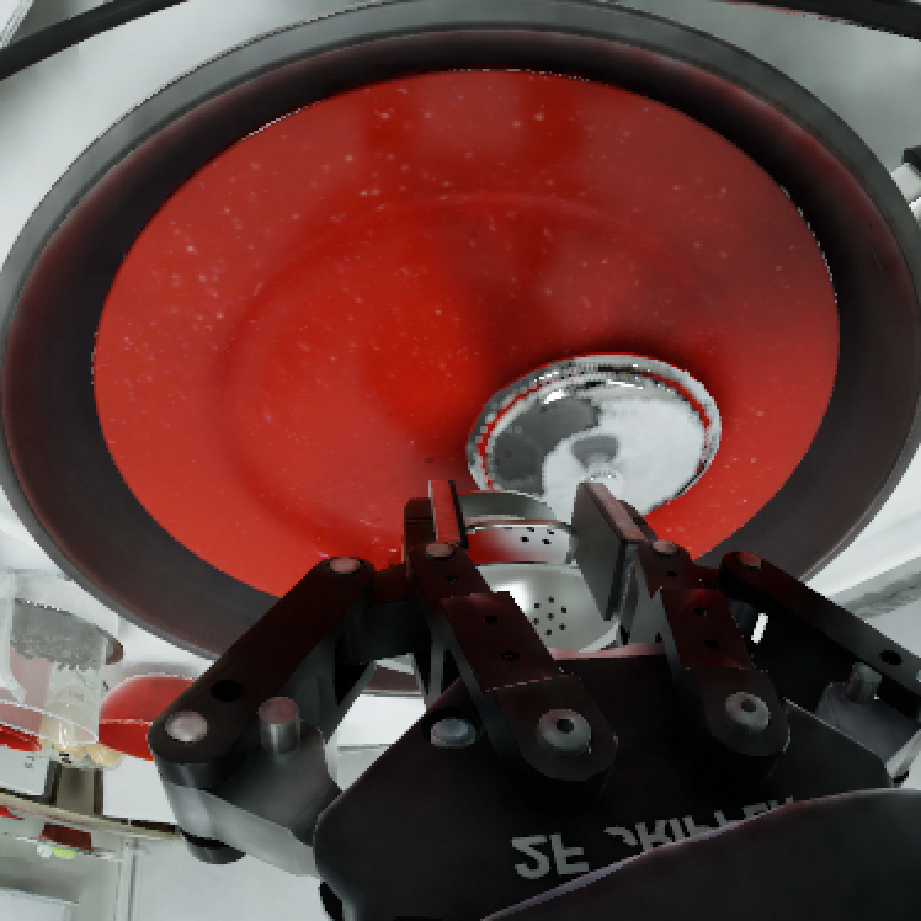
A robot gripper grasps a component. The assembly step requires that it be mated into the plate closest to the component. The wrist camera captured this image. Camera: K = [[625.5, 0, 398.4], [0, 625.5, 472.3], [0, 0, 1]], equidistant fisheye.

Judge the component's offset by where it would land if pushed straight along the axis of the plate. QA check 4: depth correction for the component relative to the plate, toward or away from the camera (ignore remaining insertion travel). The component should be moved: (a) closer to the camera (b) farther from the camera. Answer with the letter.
a

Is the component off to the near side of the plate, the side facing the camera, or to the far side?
far

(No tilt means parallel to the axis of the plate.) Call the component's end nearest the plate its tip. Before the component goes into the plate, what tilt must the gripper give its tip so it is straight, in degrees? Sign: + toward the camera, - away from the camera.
-2°

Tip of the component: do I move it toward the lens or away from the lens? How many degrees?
Away from the lens, 2°
